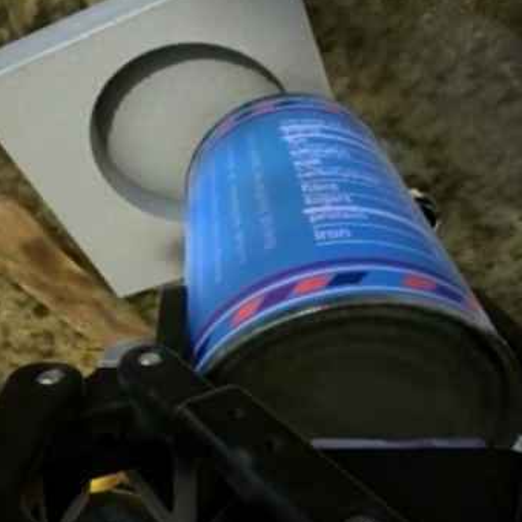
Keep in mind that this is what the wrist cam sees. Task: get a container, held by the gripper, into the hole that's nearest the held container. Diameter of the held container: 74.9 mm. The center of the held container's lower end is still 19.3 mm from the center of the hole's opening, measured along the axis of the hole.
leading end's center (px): [286, 189]
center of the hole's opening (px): [194, 142]
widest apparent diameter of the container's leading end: 205 px
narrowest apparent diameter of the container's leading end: 176 px
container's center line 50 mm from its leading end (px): [307, 269]
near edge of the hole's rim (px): [179, 43]
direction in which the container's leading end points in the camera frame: [-0.03, -0.54, 0.84]
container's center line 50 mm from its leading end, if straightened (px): [304, 286]
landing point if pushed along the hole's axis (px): [280, 160]
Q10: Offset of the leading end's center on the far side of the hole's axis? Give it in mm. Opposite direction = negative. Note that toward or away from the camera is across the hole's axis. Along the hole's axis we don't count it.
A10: 12
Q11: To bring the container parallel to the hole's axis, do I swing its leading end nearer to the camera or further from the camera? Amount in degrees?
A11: nearer, 8 degrees
